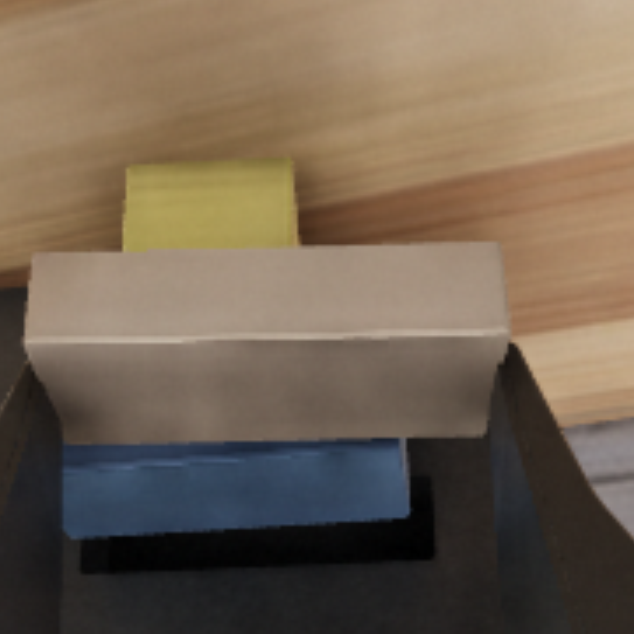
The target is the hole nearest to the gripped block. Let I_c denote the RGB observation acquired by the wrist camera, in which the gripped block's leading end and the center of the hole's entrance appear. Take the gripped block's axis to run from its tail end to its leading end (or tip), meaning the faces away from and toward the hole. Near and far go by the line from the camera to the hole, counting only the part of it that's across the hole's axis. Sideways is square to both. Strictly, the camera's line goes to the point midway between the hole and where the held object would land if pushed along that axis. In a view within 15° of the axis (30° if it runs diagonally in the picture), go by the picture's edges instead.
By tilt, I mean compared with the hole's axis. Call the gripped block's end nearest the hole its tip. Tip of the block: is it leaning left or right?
Left.
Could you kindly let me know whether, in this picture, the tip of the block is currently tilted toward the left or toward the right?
The tip is tilted toward the left.
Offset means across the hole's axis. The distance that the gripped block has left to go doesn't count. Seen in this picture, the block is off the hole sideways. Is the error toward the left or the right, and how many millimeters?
Toward the right, 10.4 mm
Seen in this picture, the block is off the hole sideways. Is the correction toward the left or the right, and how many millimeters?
Toward the left, 10.4 mm
